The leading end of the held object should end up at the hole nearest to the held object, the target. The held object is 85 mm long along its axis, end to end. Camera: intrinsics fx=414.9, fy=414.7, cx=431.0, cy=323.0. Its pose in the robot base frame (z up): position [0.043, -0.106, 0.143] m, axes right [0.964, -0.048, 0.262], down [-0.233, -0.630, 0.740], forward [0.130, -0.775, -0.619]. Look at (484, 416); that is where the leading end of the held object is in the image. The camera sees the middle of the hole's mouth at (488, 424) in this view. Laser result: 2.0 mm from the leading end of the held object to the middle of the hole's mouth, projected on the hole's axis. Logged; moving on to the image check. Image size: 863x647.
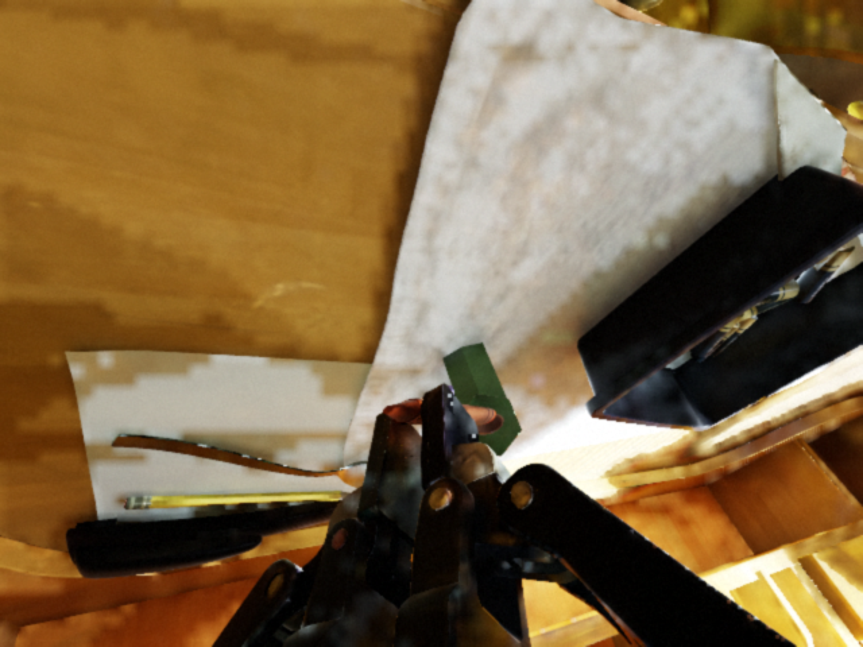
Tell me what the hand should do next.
Swing the held object's tail end 16 deg to the right, pivoting on its leading end. Shift the held object 1.7 mm to the right and 3.5 mm toward the bottom of the picture. Then slide it straight in.

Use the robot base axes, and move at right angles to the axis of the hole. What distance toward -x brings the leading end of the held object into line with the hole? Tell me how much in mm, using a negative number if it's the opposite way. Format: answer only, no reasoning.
-0.7

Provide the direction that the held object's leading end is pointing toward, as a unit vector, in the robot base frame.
[0.48, -0.84, -0.27]

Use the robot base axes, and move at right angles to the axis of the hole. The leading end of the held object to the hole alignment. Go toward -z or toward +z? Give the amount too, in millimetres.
3.5 mm +z

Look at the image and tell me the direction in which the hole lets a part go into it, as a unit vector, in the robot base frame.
[0.24, -0.89, -0.38]
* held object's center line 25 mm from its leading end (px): (465, 415)
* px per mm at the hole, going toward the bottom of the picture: 2.2
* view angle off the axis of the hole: 2 deg
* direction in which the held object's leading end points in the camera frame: [0.43, 0.22, 0.87]
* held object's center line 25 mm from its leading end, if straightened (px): (481, 416)
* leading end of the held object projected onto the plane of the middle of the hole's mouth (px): (484, 416)
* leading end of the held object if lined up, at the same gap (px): (488, 424)
